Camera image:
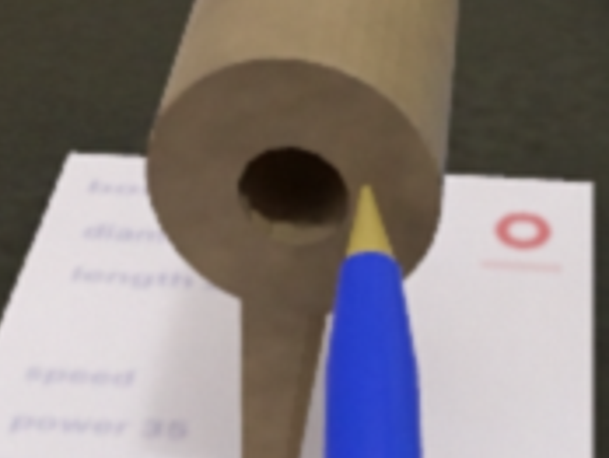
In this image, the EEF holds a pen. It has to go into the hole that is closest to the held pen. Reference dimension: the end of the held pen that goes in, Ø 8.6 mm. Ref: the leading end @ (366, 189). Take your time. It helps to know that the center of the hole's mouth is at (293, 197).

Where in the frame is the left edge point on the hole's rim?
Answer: (237, 185)

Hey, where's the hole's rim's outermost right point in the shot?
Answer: (349, 208)

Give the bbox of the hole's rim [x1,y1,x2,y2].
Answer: [238, 146, 348, 244]

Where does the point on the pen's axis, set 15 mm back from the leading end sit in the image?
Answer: (368, 312)

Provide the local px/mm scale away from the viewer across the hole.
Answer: 8.7

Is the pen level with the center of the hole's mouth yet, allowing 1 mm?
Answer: yes

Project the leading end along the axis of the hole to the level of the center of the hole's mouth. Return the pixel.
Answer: (366, 186)

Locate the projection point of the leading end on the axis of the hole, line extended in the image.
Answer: (292, 200)

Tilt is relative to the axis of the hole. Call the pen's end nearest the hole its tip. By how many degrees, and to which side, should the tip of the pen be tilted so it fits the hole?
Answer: 7.3° to the right

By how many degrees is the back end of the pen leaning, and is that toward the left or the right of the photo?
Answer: 7.3°, toward the right.

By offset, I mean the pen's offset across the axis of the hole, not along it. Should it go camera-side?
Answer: No.

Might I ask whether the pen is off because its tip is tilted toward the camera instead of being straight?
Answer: Yes

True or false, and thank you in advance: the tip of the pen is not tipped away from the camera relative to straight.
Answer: True

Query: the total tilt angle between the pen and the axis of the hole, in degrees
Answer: 14.0
